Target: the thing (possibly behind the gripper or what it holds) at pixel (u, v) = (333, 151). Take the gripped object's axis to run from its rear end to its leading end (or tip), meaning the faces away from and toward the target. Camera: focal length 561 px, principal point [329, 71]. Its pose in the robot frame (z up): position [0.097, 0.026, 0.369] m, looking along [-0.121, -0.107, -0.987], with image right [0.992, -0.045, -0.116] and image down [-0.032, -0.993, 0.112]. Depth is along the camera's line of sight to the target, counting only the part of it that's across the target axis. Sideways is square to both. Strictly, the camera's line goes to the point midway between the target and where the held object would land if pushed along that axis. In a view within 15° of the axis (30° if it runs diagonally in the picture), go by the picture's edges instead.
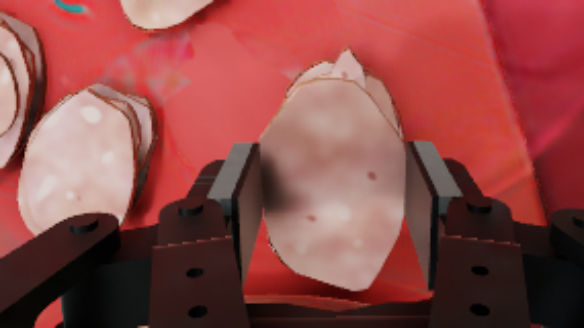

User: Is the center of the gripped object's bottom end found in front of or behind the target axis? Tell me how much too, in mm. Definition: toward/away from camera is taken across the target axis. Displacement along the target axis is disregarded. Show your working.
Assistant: Leading end at [332, 186], target at [333, 151]
Gap along the axis ≈ 40.1 mm
Pushed straight on, it lands at [345, 150]
Its miss has a component of 5.6 px toward the viewer
Scale that way ≈ 2.78 px/mm
Offset = 5.6 / 2.78 = 2.0 mm
Final answer: in front, 2.0 mm

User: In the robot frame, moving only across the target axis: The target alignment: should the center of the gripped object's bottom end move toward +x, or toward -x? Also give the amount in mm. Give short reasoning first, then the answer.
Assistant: Move to the right ≈ -3.6 mm, along [0.92, -0.40, 0.00]
Move away from the viewer ≈ 2.0 mm, along [-0.40, -0.92, 0.00]
x: -3.6 × 0.92 + 2.0 × -0.4 = -4.1 mm
Final answer: -x, 4.1 mm

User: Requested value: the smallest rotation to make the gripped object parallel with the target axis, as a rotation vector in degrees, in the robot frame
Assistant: [-9, -7, 0]

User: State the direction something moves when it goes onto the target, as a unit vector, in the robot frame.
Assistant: [0.00, 0.00, -1.00]

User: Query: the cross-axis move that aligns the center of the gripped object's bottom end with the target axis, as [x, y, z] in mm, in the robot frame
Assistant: [-4.1, -0.4, 0.0]

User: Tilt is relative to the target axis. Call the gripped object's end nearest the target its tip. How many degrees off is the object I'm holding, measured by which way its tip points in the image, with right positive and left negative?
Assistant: -10°

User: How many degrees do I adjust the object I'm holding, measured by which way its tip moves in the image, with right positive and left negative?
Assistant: 10°

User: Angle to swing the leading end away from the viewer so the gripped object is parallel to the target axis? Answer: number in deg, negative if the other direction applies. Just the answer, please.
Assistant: +6

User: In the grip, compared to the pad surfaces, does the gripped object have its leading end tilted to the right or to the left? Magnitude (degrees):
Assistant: Hard to tell from this view: somewhere between 6 degrees left and 35 degrees right. I'd look again from closer, or from another side.

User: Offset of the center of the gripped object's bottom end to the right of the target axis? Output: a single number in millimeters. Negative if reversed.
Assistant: +3.6

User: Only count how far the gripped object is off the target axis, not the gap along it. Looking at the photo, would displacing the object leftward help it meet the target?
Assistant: Yes

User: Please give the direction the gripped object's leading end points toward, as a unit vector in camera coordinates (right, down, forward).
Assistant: [-0.01, -0.27, 0.96]

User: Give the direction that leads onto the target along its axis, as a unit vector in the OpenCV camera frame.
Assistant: [0.12, -0.11, 0.99]
